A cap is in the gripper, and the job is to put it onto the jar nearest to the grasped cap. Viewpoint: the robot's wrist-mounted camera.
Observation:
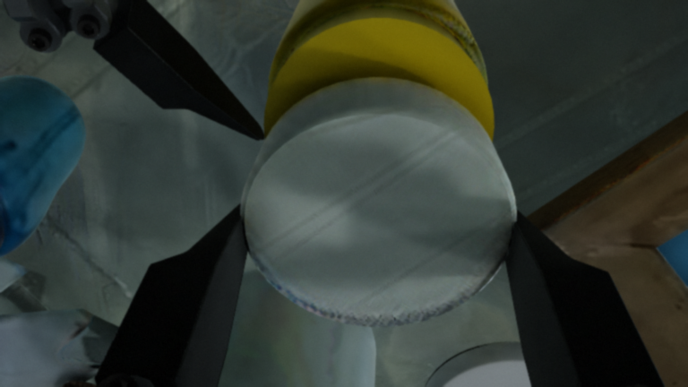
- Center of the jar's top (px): (377, 133)
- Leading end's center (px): (376, 190)
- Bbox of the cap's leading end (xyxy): [256, 76, 500, 281]
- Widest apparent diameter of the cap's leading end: 245 px
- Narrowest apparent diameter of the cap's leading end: 204 px
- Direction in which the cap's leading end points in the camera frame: [0.05, -0.56, 0.83]
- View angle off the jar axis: 24°
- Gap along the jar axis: 6 mm
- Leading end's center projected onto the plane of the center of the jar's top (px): (376, 177)
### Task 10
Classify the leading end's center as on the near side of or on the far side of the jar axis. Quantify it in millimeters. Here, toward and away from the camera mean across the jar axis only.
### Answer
Far side, 12 mm
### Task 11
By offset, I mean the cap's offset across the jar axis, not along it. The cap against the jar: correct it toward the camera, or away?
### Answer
toward the camera
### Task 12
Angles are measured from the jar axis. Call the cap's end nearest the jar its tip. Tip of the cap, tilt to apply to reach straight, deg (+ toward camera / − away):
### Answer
-5°
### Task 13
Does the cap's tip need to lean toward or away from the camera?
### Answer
It needs to lean away from the camera.
